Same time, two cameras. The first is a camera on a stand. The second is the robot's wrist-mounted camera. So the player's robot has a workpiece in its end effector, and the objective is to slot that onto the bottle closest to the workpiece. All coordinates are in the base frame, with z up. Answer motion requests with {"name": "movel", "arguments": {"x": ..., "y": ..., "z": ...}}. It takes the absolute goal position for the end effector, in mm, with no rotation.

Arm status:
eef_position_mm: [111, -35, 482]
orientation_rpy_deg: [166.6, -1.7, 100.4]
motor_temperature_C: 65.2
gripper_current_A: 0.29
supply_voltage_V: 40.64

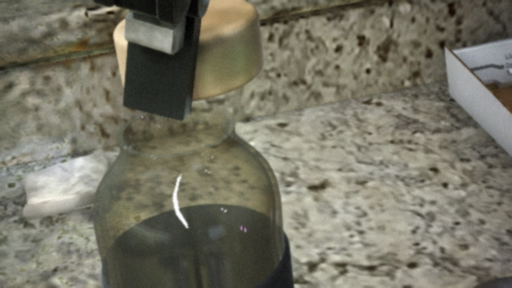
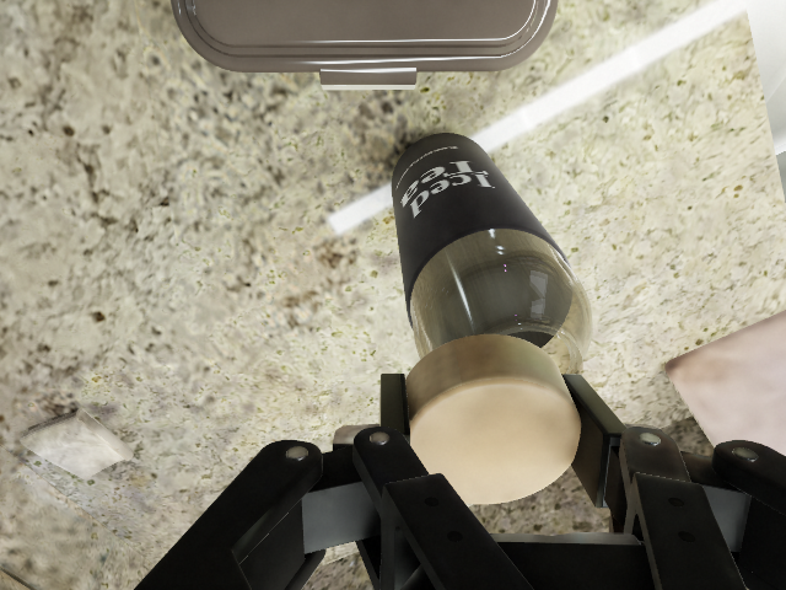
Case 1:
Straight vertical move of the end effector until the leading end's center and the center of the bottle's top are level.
{"name": "movel", "arguments": {"x": 111, "y": -35, "z": 470}}
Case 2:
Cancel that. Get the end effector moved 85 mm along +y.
{"name": "movel", "arguments": {"x": 111, "y": 50, "z": 482}}
